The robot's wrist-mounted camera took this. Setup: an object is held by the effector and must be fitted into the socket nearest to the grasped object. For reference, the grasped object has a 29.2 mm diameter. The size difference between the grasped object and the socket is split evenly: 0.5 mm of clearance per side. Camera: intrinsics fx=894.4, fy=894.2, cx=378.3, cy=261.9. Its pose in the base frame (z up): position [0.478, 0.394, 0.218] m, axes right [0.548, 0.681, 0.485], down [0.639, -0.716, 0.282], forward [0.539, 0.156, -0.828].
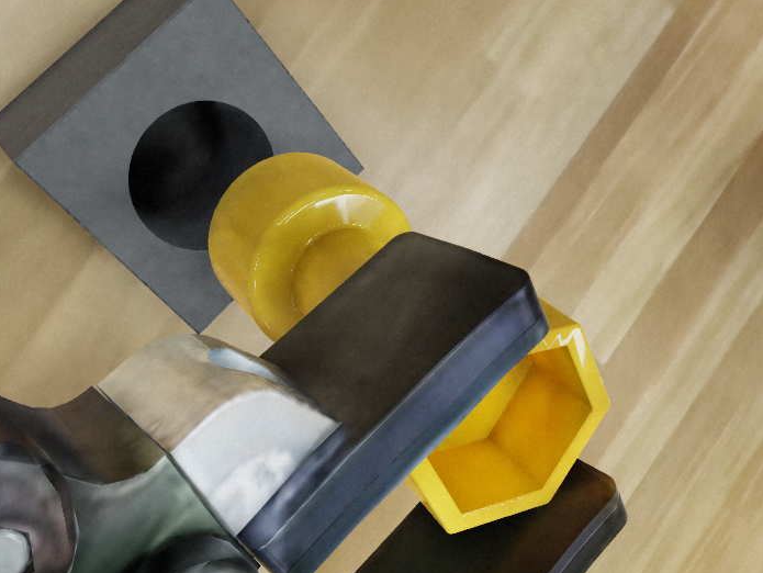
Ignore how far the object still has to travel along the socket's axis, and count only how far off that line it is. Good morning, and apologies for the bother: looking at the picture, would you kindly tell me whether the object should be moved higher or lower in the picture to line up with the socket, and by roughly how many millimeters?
Higher, by 3.8 mm
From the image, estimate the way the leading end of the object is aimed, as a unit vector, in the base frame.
[-0.06, 0.07, -1.00]
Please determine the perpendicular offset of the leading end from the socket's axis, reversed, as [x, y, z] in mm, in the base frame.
[-5.5, -0.9, 0.0]
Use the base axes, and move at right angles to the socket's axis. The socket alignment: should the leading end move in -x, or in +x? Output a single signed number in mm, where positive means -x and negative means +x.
+5.5
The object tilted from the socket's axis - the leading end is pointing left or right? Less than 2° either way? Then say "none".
none
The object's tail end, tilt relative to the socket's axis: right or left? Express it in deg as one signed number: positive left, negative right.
+1.0
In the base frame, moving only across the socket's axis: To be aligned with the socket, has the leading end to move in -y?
yes
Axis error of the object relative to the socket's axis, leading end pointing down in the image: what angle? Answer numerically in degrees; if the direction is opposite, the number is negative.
-5.4
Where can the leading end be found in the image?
[287, 231]
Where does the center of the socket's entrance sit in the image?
[205, 176]
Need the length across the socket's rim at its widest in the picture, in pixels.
152
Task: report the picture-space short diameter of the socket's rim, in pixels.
143
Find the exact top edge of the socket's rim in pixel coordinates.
[200, 100]
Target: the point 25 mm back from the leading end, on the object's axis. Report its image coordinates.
[351, 288]
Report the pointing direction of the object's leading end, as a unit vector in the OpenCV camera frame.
[-0.47, -0.37, 0.80]
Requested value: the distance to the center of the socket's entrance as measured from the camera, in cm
18.2 cm
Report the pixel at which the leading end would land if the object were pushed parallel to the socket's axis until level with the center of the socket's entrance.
[226, 192]
